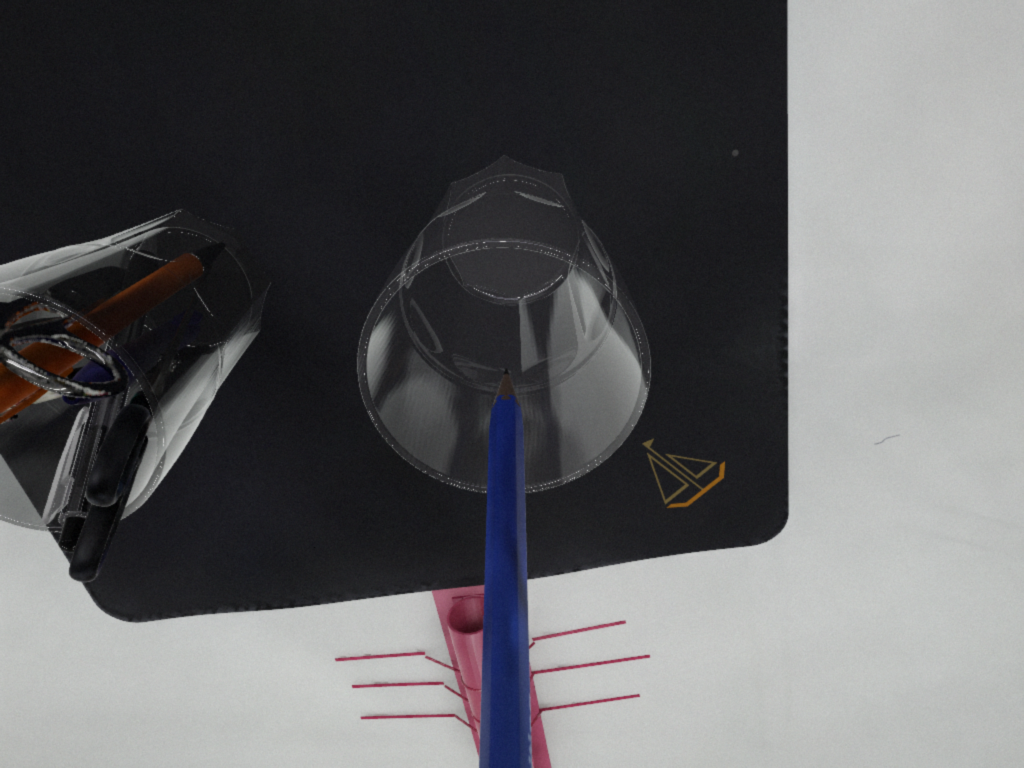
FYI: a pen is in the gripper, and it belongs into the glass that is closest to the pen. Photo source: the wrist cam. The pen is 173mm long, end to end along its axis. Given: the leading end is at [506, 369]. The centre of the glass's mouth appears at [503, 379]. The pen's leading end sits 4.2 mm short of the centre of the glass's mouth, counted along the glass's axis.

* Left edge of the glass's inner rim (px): [365, 373]
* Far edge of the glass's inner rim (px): [498, 489]
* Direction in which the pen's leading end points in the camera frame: [0.00, -0.60, 0.80]
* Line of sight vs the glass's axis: 30°
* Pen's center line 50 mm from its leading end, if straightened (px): [501, 490]
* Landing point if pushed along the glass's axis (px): [506, 361]
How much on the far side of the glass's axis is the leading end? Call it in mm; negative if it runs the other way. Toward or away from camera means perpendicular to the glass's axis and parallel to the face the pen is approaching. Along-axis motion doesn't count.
-5.7
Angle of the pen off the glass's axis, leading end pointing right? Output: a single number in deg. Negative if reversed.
-1
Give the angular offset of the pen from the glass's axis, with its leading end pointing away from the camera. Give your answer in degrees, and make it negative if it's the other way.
-6
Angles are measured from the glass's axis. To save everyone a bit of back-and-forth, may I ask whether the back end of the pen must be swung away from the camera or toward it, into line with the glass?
Toward
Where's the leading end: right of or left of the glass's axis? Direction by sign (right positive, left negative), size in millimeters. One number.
0.6
